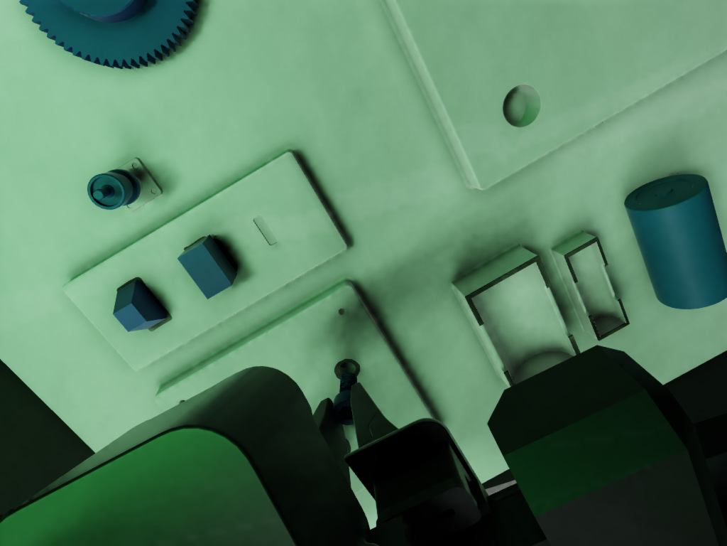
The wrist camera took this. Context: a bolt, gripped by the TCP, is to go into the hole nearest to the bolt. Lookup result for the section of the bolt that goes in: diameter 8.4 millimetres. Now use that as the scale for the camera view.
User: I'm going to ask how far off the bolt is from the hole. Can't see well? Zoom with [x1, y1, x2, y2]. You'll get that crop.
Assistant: [320, 320, 420, 420]
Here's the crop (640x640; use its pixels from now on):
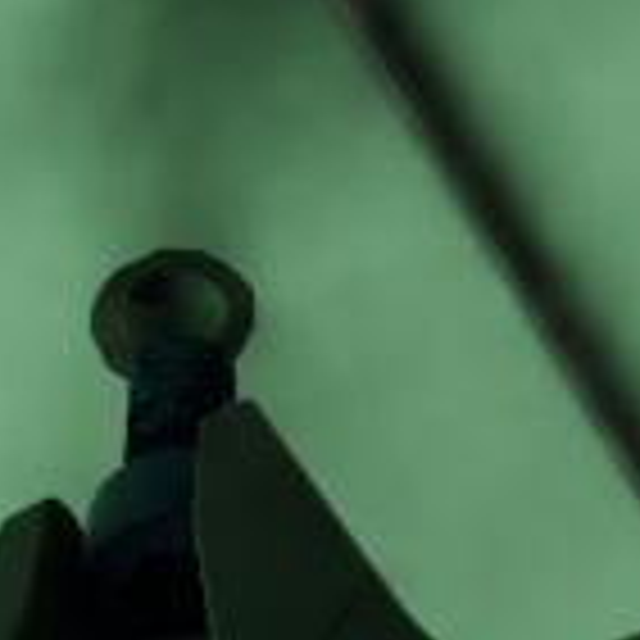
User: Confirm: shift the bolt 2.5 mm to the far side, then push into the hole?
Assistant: No. That move goes the wrong way. Swing the bolt's back end 6° right, pivoting on its leading end. Move the bolt 2.5 mm to the near side. Then push it straight in.
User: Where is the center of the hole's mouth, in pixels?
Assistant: (173, 320)
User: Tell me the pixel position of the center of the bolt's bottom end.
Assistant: (183, 378)
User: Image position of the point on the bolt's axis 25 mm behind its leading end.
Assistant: (177, 570)
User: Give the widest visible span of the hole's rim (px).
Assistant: 113 px
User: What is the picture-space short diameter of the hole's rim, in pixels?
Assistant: 97 px
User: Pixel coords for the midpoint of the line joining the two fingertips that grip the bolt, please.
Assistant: (154, 516)
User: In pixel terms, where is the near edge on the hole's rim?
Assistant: (164, 271)
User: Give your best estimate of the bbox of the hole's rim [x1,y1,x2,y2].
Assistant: [117, 270, 227, 369]
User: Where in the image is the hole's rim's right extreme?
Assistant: (228, 309)
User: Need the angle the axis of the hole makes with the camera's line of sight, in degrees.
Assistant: 31°
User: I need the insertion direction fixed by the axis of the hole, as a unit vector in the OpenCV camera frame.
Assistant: [-0.13, -0.31, 0.94]
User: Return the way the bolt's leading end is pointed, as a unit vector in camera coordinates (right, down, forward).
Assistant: [-0.02, -0.31, 0.95]
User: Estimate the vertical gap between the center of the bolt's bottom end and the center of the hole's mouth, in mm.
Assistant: 4.4 mm
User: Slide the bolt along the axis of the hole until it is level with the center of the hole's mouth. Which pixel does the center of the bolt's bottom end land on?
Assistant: (177, 348)
